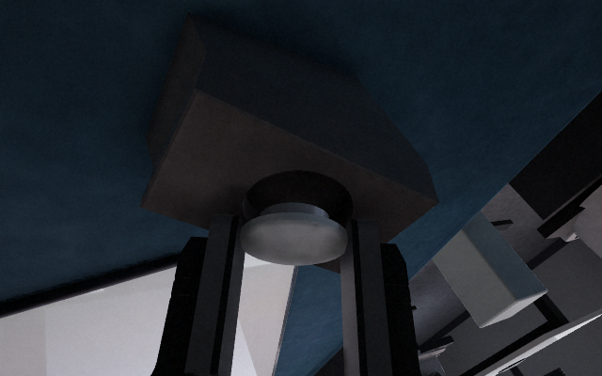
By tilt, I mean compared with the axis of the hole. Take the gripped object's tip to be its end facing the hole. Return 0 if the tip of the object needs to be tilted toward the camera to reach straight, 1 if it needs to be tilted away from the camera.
1
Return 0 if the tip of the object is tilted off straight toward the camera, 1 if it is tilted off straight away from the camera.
0
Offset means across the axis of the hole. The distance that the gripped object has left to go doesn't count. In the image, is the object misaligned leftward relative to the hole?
Yes
